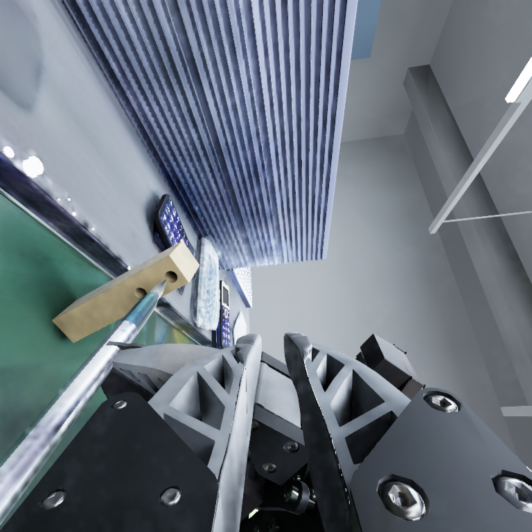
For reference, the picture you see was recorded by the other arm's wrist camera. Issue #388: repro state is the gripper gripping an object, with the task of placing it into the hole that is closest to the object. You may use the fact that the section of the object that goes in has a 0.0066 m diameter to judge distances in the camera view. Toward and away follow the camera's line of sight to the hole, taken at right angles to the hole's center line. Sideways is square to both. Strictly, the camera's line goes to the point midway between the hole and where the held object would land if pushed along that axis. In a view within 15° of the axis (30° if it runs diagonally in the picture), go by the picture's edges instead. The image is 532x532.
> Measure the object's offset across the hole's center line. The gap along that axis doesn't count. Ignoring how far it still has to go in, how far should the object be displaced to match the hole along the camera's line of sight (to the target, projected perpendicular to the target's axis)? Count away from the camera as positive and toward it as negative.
-3 mm
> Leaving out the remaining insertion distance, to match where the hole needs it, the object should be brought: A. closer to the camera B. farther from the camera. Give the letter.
A
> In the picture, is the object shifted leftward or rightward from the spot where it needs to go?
It's shifted leftward.
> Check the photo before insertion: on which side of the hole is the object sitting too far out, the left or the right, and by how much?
The left, 1 mm
